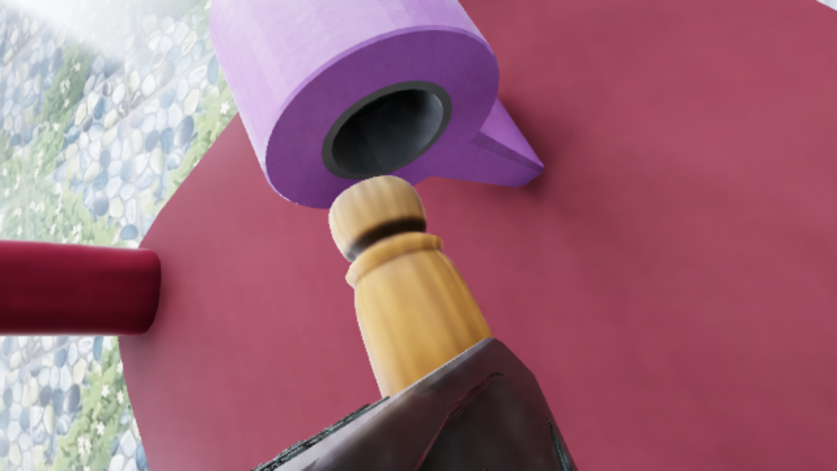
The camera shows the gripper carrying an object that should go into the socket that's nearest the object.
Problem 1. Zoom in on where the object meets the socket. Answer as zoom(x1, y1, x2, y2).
zoom(130, 0, 490, 360)
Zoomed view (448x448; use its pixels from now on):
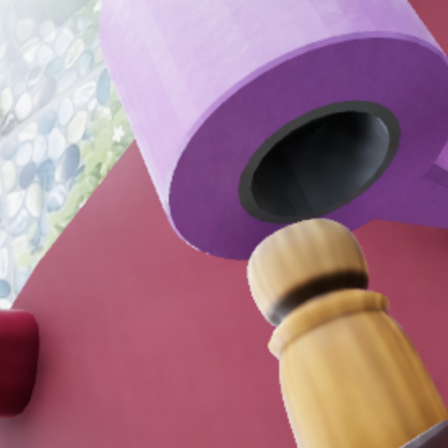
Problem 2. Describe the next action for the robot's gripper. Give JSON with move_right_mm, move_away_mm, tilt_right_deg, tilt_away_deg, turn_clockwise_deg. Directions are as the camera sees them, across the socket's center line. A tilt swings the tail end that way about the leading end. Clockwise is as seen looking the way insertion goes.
{"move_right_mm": 9.2, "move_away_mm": -3.6, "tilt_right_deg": 4, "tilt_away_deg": 0, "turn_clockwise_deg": 0}
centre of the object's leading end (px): [296, 245]
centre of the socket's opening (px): [322, 168]
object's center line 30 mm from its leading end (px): [368, 422]
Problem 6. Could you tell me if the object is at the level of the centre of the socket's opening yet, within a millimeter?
no
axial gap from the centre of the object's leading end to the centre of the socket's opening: 8.2 mm
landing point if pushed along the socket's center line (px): [276, 205]
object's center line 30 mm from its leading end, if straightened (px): [381, 416]
